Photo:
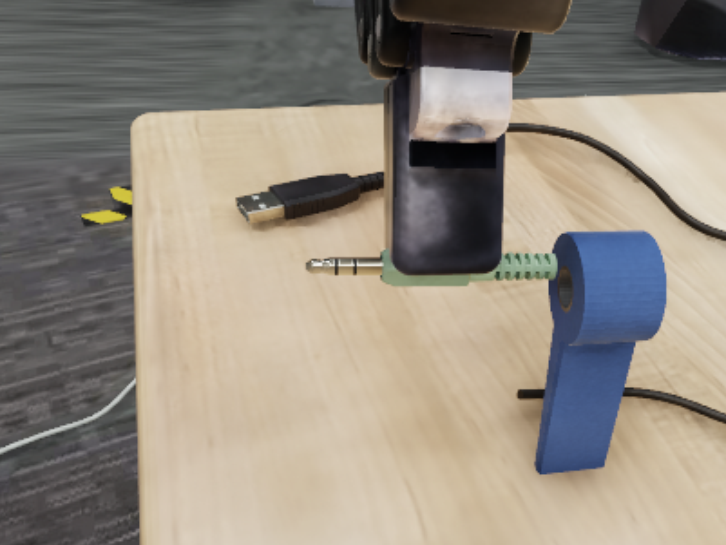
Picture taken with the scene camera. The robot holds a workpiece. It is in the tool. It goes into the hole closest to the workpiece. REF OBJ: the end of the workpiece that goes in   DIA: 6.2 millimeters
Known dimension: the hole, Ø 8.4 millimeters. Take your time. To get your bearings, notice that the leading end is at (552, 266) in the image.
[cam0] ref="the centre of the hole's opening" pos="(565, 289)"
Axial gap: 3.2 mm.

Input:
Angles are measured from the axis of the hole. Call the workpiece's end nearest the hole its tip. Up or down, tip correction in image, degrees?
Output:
Up 1.7°
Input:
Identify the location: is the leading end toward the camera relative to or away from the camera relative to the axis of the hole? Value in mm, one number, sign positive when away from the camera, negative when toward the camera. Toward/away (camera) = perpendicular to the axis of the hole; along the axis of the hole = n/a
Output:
-1.6
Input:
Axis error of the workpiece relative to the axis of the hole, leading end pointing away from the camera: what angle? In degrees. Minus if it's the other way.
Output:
1.9
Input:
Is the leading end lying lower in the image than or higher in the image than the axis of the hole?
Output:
Higher
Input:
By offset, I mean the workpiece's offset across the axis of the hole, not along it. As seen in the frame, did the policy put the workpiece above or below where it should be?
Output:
Above
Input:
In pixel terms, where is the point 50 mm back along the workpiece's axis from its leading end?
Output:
(311, 266)
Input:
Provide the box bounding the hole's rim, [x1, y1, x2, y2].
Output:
[559, 270, 571, 308]
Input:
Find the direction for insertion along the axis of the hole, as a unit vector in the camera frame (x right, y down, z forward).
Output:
[0.96, -0.05, 0.26]
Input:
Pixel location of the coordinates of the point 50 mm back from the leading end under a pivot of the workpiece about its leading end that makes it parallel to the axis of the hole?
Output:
(311, 274)
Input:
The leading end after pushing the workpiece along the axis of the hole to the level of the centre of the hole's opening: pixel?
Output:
(566, 265)
